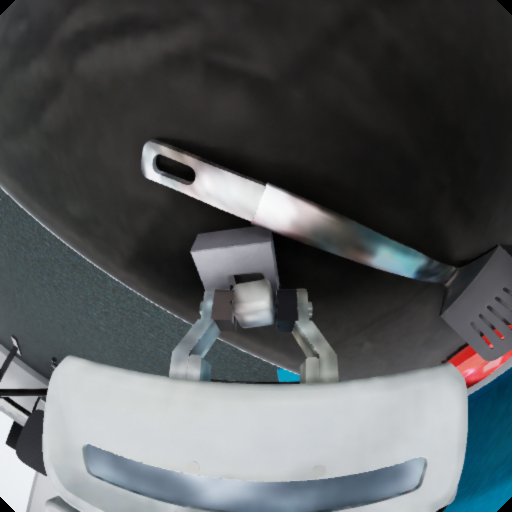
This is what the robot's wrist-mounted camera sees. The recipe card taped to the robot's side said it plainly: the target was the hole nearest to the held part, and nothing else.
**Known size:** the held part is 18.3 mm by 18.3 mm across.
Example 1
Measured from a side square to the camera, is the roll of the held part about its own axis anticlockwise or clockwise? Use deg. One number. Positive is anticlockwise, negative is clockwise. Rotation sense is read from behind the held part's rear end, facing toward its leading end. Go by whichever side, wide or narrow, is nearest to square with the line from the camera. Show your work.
Across its leading end, its midline runs from (239, 293) to (272, 287)
Square to the camera, that would run from (238, 289) to (272, 291)
So it's rolled about 18° anticlockwise
Answer: +18

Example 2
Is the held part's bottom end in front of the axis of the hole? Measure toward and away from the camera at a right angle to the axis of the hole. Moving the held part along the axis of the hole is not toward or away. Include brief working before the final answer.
Leading end at (255, 290), hole at (248, 287)
Gap along the axis ≈ 4.3 mm
Pushed straight in, it lands at (255, 284)
Its miss has a component of 2.9 px toward the viewer
Scale that way ≈ 1.36 px/mm
Offset = 2.9 / 1.36 = 2.1 mm
Answer: Yes

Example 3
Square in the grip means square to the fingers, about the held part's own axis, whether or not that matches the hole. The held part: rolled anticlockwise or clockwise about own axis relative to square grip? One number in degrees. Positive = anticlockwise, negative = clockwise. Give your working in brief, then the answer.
Across its leading end, its midline runs from (239, 293) to (272, 287)
Square in the fingers, that would run from (238, 290) to (272, 290)
So it's rolled about 14° anticlockwise
Answer: +14

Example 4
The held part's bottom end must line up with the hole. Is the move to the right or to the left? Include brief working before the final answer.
Leading end at (255, 290), hole at (248, 287)
Gap along the axis ≈ 4.3 mm
Pushed straight in, it lands at (255, 284)
Its miss has a component of 7.2 px to the right
Scale that way ≈ 1.86 px/mm
Offset = 7.2 / 1.86 = 3.9 mm
Answer: Left

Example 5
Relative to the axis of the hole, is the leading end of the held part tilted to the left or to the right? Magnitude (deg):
Left, 1 degree

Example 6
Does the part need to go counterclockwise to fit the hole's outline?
No
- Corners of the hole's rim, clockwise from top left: (227, 275), (263, 272), (268, 297), (235, 300)
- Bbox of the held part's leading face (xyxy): [234, 276, 275, 302]
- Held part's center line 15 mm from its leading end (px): (254, 313)
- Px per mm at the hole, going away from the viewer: 1.3
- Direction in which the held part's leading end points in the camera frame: [0.03, -0.64, 0.77]
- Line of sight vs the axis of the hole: 44 degrees
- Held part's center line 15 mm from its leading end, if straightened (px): (254, 312)
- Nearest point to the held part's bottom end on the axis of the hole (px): (247, 292)
